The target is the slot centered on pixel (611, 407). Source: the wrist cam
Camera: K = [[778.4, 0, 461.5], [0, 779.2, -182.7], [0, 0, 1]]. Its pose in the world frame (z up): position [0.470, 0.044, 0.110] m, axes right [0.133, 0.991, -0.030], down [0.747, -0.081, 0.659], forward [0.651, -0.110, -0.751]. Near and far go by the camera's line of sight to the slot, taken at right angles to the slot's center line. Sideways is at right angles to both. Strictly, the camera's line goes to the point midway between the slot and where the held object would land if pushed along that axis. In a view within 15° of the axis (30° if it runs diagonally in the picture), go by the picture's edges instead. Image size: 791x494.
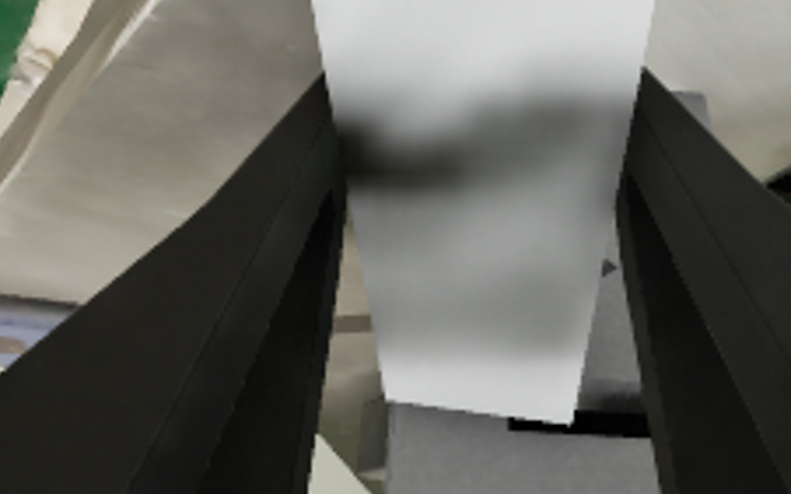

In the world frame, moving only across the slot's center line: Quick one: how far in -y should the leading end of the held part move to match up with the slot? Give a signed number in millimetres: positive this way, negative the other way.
-26.0
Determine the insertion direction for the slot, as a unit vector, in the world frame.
[0.98, -0.22, 0.00]
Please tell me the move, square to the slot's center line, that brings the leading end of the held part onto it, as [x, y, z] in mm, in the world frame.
[5.8, 26.0, -0.4]
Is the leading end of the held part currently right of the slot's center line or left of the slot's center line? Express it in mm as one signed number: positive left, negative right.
20.7
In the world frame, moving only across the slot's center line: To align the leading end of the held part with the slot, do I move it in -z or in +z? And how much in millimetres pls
0.4 mm -z
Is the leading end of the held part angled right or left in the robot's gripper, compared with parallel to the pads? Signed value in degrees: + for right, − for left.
0
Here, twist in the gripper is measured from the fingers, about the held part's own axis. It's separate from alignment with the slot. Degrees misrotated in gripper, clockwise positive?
+6°
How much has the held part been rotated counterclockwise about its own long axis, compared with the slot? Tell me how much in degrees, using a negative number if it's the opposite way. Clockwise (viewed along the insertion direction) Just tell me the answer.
-5
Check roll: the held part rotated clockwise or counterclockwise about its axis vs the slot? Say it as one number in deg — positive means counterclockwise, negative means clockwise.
-5
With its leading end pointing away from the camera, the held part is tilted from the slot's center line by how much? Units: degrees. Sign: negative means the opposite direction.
-1
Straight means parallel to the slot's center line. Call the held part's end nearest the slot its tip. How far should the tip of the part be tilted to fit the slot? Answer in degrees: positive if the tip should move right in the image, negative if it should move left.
-8°
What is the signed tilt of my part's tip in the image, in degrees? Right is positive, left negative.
8°
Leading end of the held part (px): (478, 399)
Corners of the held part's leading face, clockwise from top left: (389, 376), (571, 399), (571, 424), (385, 399)
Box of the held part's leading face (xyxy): [385, 376, 571, 424]
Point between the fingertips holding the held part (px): (477, 94)
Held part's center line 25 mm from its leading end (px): (478, 346)
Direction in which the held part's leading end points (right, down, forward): [0.01, 0.81, 0.59]
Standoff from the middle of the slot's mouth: 2.0 mm
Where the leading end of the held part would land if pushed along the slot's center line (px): (477, 402)
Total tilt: 8°
